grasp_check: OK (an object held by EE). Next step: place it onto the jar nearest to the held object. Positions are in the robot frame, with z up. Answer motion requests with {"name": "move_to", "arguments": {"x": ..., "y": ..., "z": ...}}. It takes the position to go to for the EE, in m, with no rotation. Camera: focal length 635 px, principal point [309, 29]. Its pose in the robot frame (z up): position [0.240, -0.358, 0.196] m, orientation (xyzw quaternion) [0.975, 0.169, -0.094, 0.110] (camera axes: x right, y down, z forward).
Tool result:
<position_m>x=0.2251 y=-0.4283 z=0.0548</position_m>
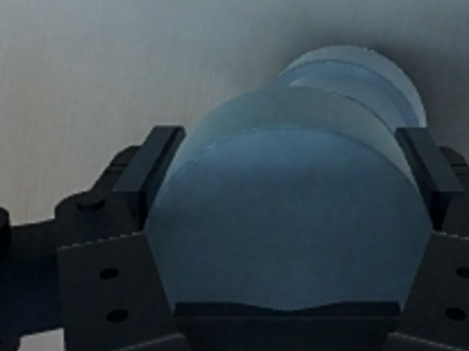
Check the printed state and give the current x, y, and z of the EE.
x=0.2251 y=-0.4283 z=0.0548
